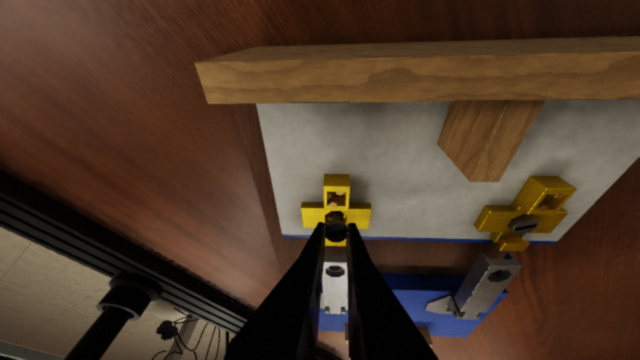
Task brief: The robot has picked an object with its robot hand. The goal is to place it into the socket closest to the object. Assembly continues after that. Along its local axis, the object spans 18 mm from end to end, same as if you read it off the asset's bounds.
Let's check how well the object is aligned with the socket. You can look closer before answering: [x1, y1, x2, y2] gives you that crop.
[290, 160, 390, 260]
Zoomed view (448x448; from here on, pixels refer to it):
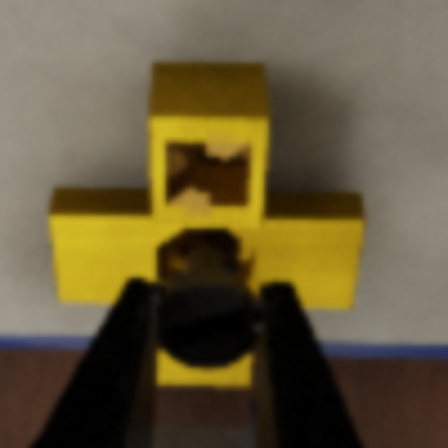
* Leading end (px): (204, 256)
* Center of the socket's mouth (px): (204, 263)
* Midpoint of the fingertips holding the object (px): (207, 316)
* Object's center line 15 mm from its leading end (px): (206, 314)
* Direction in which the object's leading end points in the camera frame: [0.05, -0.37, 0.93]
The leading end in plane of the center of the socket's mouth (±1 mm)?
Yes
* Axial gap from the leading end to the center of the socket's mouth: 0.5 mm
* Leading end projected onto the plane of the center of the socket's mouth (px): (204, 254)
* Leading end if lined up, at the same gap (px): (204, 265)
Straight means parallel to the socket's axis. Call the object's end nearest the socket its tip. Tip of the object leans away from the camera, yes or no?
Yes
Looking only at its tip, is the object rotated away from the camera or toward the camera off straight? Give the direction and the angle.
Away from the camera, 14°
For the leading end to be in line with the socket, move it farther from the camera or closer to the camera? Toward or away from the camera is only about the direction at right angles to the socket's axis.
Farther
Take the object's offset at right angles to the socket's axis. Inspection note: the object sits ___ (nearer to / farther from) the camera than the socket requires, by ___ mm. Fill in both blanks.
Nearer to, 1.9 mm
